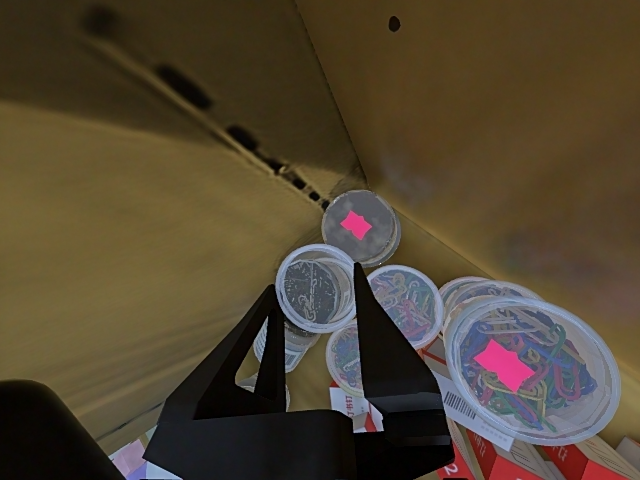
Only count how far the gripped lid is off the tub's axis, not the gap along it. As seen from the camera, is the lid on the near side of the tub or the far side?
near

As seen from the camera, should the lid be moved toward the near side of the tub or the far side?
far

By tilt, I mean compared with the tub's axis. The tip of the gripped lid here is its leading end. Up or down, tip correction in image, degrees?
Down 10°

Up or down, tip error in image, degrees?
Up 10°

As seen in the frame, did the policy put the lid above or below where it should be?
Above

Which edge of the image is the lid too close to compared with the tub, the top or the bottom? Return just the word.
top
